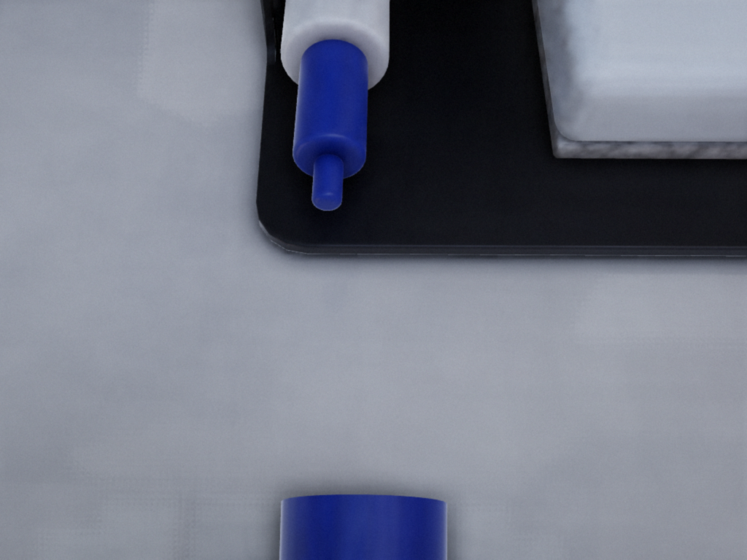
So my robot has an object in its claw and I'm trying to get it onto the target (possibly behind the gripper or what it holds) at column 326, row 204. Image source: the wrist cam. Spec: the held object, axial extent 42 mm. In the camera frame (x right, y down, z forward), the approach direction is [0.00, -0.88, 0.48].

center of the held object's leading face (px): (364, 503)
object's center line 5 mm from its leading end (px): (363, 549)
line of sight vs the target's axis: 56°
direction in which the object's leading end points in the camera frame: [0.01, -0.93, 0.37]
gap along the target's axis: 42.7 mm
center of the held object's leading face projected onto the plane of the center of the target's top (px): (366, 195)
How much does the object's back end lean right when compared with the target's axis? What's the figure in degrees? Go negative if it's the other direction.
0
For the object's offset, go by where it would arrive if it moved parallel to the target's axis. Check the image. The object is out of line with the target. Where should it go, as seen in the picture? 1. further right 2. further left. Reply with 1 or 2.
2
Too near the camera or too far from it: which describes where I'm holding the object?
Too near the camera.
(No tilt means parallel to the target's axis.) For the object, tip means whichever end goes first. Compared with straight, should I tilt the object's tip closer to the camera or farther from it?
Farther from the camera.
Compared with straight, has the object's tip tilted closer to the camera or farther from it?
Closer to the camera.
